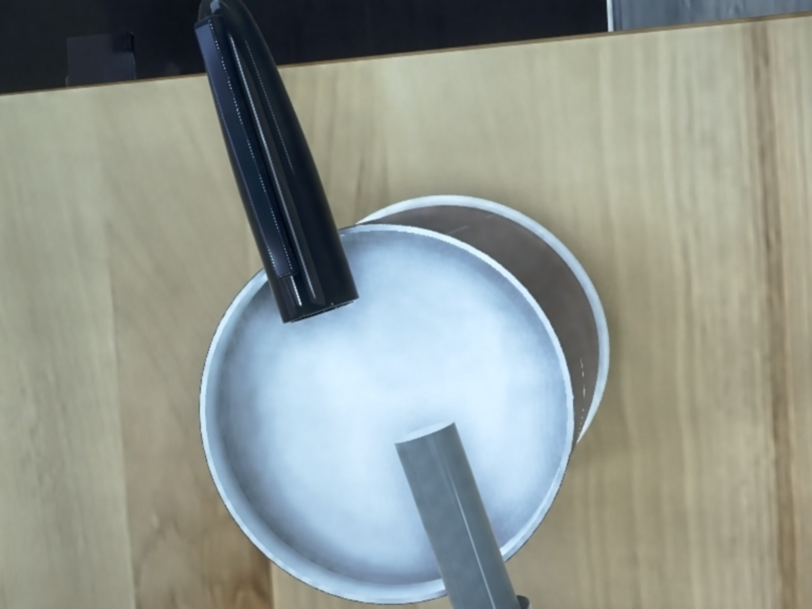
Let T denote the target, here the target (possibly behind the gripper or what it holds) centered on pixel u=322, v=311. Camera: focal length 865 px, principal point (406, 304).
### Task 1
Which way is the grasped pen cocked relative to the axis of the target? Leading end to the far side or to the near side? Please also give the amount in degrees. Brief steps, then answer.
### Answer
Leading end at (424, 431)
20 mm back along its center line: (472, 568)
If it were straight, that would be at (470, 568)
The difference has a component of 0.8 px to the near side
At about 2.18 px/mm, that's 0.8 / 2.18 = 0.4 mm
Its tail end leans asin(0.4 / 20) = 1° that way, so its leading end points to the far side
Final answer: far side, 1 degree
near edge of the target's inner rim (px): (320, 311)
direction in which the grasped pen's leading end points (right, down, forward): [-0.33, -0.94, 0.03]
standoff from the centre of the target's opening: 20.7 mm
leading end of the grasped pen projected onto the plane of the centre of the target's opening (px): (376, 290)
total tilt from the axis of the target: 1 degree
